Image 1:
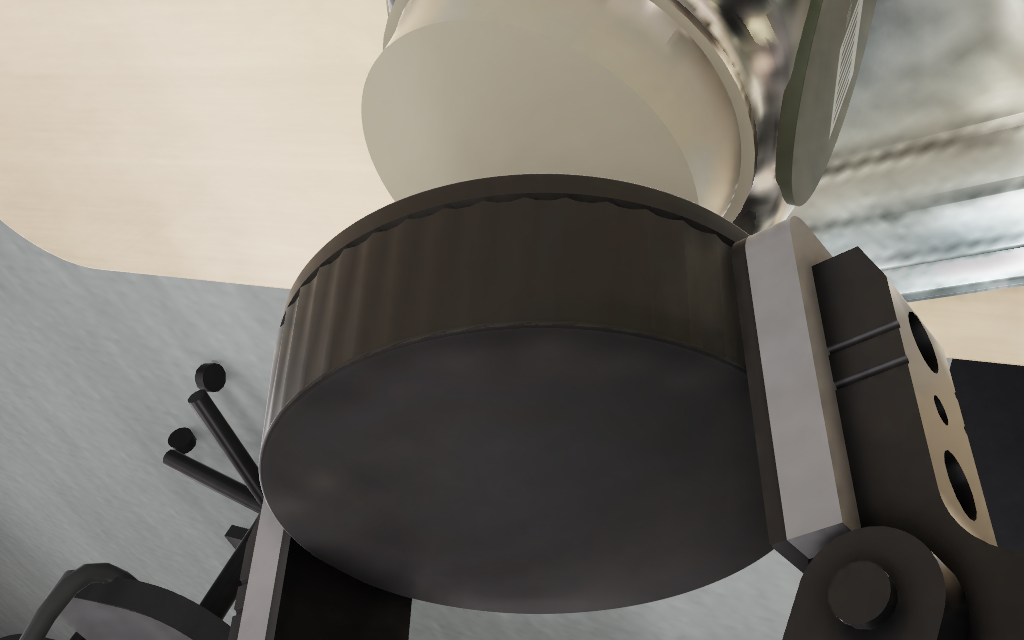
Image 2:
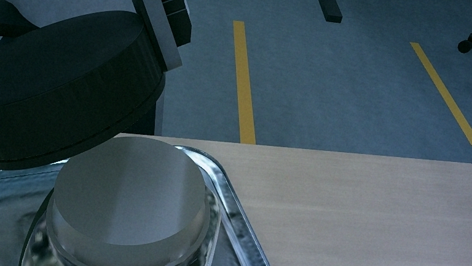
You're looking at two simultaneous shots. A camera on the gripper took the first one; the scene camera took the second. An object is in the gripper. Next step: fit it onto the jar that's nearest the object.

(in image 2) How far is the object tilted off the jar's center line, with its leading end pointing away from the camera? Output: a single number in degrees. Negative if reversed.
-12
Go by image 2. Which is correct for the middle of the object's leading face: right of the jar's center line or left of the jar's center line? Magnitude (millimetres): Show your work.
Leading end at [71, 108], jar at [131, 184]
Gap along the axis ≈ 34.7 mm
Pushed straight on, it lands at [77, 183]
Its miss has a component of 54.3 px left
Scale that way ≈ 2.81 px/mm
Offset = 54.3 / 2.81 = 19.3 mm
=> left, 19.3 mm
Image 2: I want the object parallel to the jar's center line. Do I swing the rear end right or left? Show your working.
Leading end at [71, 108]
10 mm back along its center line: [58, 80]
If it were straight, that would be at [69, 82]
The difference has a component of 12.2 px left
At about 3.41 px/mm, that's 12.2 / 3.41 = 3.6 mm
Its rear end leans asin(3.6 / 10) = 21° that way, so its leading end points right
=> right
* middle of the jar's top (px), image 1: [523, 178]
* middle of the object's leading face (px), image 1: [540, 357]
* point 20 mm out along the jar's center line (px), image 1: [465, 271]
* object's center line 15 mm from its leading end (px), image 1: [541, 462]
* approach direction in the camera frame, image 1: [0.41, -0.72, 0.56]
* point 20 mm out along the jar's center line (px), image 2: [132, 144]
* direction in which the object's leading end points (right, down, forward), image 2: [0.25, 0.81, 0.53]
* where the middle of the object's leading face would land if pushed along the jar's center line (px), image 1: [639, 174]
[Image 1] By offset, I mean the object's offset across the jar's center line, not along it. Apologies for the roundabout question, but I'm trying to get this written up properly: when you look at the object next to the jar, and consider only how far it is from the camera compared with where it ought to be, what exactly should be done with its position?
Move it farther from the camera
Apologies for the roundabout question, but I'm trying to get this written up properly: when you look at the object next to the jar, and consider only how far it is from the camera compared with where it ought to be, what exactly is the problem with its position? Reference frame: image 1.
It's too close to the camera
